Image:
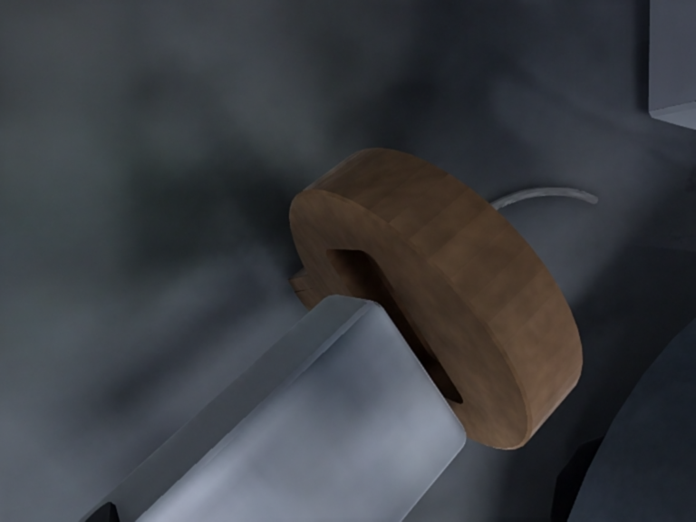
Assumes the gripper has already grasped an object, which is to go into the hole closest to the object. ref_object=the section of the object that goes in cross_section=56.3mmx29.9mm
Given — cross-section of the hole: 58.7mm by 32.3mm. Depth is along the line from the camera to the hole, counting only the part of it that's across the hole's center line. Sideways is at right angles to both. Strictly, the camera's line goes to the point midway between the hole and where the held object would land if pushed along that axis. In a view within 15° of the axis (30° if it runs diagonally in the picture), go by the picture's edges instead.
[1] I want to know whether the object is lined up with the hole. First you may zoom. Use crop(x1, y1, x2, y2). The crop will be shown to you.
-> crop(220, 110, 600, 490)
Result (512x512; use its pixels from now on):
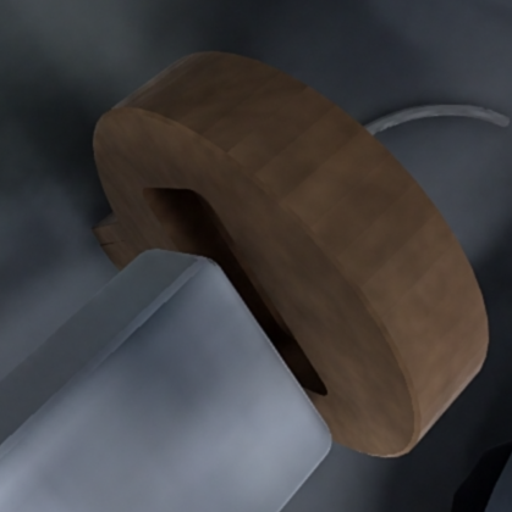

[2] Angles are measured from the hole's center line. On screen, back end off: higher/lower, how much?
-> Lower, 2°

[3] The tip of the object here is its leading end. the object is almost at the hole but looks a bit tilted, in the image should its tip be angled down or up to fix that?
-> its tip should be angled down.

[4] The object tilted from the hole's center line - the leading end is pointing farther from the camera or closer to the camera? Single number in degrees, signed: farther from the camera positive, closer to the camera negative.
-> 1

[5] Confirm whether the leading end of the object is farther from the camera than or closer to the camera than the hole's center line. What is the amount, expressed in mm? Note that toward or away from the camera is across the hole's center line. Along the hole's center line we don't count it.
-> 0 mm

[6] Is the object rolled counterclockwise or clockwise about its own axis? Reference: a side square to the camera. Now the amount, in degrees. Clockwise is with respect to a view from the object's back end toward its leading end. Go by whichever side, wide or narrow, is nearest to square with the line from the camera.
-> clockwise, 32°

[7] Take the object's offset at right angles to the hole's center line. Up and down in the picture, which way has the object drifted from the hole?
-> Down

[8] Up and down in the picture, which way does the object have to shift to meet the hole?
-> Up

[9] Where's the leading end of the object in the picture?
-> (245, 338)

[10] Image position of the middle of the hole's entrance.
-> (232, 290)

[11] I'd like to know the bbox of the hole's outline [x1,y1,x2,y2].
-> [135, 186, 335, 402]

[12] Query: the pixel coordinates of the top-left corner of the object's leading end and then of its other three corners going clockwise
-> (154, 242), (217, 253), (341, 438), (268, 404)

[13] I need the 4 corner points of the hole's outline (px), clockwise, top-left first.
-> (135, 186), (201, 189), (335, 402), (255, 366)

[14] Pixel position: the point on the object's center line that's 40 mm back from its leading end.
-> (116, 473)

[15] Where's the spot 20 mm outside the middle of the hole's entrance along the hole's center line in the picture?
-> (168, 348)

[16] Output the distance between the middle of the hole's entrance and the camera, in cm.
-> 16.4 cm

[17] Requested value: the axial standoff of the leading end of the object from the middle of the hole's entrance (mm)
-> 5 mm

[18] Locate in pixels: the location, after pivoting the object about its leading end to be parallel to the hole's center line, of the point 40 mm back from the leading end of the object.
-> (110, 467)

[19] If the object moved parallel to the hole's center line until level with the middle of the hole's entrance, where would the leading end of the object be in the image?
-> (262, 322)
